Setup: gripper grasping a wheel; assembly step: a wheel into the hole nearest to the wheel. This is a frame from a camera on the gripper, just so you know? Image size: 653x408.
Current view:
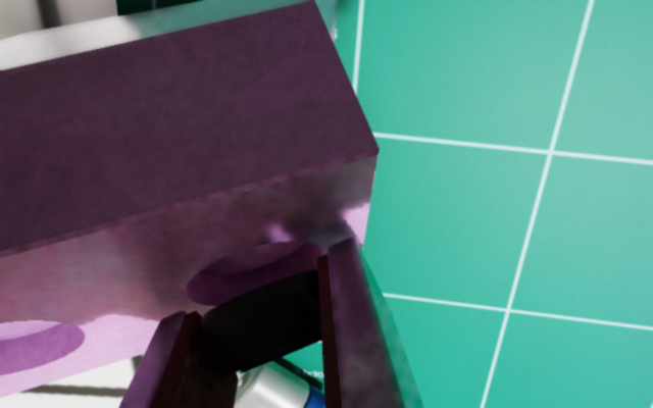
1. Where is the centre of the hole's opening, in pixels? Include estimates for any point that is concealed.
(257, 275)
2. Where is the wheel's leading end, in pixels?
(263, 293)
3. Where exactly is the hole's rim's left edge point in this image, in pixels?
(186, 296)
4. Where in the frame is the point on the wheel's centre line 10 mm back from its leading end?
(283, 346)
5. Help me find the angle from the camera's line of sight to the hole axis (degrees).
69°
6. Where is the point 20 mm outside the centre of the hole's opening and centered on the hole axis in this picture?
(287, 381)
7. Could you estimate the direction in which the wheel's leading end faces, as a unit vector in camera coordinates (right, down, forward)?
[-0.37, -0.90, 0.21]
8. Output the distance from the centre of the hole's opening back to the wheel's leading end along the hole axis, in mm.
3.7 mm
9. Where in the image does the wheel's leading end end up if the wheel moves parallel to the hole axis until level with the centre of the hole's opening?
(258, 275)
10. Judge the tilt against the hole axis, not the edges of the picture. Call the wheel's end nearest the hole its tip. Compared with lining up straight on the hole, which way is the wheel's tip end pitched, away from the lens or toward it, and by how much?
Toward the lens, 13°
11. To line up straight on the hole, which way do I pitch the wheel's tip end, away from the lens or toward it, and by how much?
Away from the lens, 13°
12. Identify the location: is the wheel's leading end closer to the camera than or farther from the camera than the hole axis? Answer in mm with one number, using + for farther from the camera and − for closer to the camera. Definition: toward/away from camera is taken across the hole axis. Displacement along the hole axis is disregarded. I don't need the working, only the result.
-0.2
